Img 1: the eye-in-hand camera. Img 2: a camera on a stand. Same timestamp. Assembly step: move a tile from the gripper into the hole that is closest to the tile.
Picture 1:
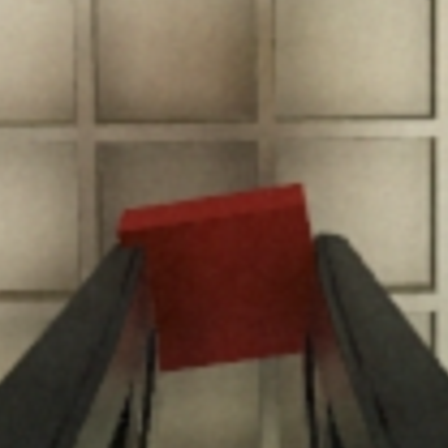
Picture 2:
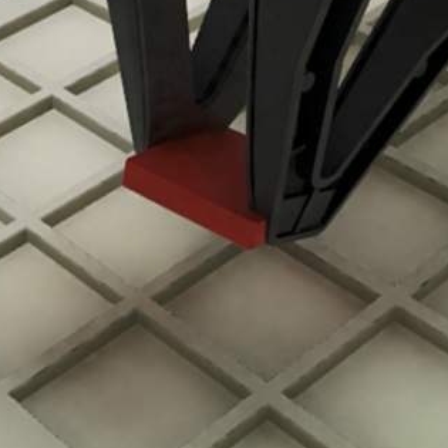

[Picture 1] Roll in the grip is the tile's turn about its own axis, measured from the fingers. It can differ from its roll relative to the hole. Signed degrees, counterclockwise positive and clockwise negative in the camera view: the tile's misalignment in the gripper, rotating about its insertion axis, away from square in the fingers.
11°
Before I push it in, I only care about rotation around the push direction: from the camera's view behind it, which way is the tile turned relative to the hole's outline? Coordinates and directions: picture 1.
Counterclockwise
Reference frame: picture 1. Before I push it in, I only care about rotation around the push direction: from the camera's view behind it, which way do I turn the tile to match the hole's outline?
Clockwise
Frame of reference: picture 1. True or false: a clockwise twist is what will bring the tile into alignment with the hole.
True
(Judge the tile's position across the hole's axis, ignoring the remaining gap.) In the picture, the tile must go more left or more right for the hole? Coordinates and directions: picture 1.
More left
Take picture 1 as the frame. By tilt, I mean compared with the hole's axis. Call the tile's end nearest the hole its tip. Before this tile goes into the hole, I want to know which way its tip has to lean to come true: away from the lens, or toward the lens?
Away from the lens
